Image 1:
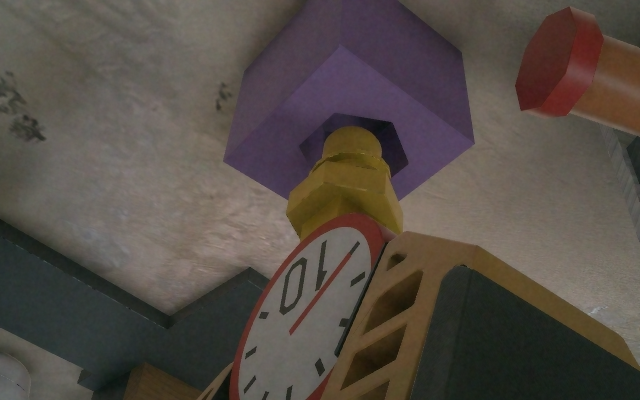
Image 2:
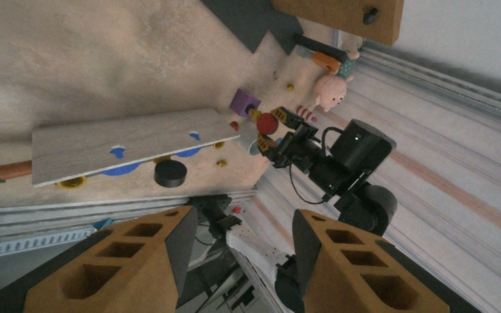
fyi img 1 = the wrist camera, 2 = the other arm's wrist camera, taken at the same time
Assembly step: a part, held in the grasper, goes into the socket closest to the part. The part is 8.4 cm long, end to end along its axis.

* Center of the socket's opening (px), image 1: (354, 154)
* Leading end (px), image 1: (353, 145)
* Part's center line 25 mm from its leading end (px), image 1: (345, 213)
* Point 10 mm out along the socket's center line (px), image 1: (353, 180)
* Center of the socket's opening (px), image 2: (249, 108)
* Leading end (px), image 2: (250, 110)
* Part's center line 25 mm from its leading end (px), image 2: (257, 116)
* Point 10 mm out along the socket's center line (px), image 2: (252, 110)
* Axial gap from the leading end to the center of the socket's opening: 2.0 mm
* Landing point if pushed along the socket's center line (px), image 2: (250, 110)
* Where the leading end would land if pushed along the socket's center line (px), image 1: (353, 140)
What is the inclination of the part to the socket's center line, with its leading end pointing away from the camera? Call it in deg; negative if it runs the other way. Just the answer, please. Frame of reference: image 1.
1
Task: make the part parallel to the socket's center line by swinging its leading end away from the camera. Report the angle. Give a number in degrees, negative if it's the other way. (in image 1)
-1
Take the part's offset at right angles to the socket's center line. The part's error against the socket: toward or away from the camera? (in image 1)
Toward
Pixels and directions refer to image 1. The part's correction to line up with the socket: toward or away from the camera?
Away
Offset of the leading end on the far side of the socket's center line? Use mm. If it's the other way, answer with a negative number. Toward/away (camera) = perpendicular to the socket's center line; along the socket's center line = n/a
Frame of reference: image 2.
4.2
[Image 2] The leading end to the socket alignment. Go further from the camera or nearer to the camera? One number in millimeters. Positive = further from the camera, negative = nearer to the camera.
-4.2
